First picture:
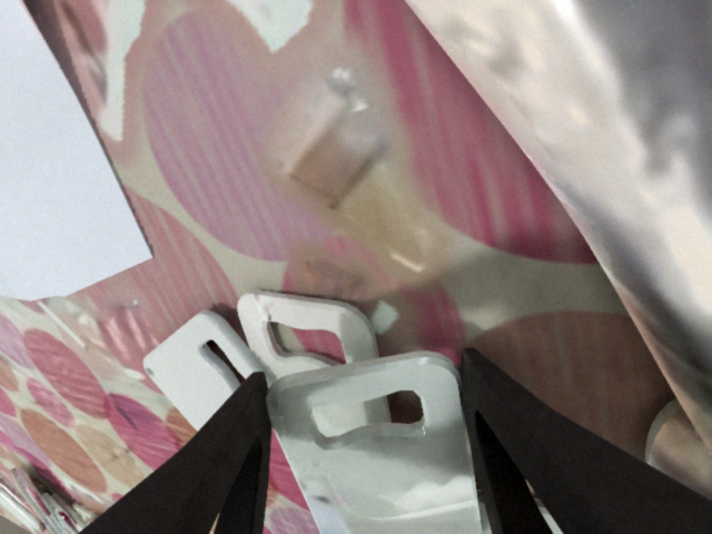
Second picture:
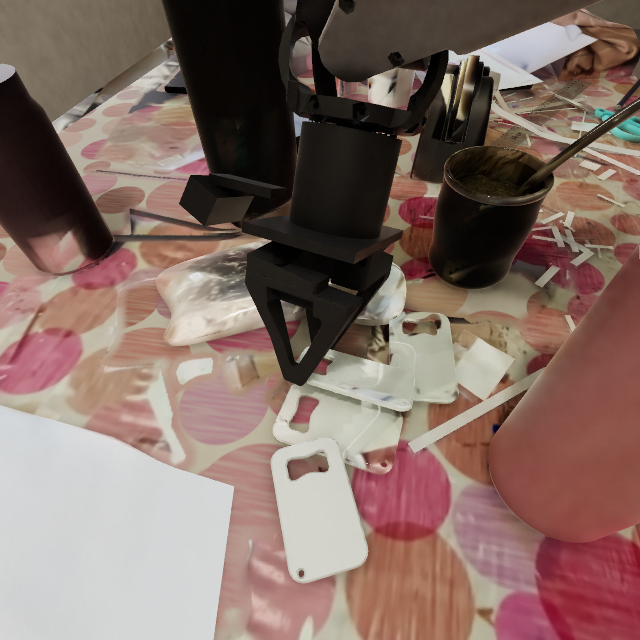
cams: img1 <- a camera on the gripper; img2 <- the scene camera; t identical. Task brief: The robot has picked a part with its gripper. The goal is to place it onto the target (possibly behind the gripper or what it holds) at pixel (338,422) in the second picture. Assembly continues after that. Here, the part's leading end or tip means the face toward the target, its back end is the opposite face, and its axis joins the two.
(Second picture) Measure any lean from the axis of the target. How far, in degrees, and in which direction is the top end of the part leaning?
9.4° to the right

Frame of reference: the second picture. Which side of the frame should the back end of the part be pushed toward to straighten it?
Left

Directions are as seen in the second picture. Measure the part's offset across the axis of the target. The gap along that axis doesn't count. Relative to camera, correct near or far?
Near

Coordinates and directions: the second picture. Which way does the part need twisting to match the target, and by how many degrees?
Clockwise, 1.9°

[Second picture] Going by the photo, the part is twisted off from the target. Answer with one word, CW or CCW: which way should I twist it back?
CW

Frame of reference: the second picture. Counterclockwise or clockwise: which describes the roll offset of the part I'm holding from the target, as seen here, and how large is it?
Counterclockwise, 1.9°.

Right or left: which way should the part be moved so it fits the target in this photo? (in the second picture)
left

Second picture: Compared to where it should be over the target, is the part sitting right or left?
right

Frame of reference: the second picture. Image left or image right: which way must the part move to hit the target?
Image left

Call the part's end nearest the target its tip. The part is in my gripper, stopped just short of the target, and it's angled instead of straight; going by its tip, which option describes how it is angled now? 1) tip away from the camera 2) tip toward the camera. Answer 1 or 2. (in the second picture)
2

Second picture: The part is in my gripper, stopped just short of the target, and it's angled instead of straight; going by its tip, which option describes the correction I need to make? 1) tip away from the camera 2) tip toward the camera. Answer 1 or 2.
1

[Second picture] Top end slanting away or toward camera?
away
